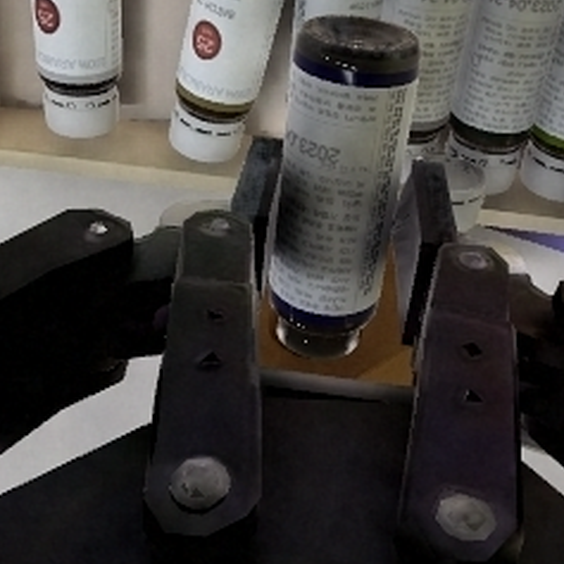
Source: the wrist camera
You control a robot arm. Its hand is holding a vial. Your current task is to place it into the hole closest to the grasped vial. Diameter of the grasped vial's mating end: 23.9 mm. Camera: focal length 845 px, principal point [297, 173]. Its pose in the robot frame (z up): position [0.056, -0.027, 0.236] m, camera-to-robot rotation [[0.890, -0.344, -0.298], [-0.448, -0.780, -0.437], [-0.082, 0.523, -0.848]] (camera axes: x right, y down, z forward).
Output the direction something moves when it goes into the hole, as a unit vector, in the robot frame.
[-0.53, -0.85, 0.00]
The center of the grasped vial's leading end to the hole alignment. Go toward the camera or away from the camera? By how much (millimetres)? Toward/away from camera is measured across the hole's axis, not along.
23.2 mm away
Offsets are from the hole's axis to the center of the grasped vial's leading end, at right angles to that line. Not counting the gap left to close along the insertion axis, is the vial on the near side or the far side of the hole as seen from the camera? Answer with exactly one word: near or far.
near
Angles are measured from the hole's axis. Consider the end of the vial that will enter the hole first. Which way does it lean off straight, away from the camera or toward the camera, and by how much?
Toward the camera, 5°
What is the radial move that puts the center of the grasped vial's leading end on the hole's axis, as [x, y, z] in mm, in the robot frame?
[-0.3, 0.2, -23.3]
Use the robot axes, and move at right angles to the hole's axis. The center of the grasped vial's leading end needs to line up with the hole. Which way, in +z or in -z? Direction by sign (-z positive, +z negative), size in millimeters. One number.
23.3
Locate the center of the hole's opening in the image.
[314, 324]
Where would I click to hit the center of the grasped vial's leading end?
[317, 332]
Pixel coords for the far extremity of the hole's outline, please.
[318, 293]
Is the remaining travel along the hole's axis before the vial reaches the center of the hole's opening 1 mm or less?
no
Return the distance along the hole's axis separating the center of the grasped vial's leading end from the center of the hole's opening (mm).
18.5
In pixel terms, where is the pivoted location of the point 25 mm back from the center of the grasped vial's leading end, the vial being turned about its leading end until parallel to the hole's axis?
[330, 243]
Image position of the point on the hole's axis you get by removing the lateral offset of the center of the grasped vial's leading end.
[322, 268]
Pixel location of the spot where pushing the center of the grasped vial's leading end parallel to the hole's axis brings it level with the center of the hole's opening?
[309, 391]
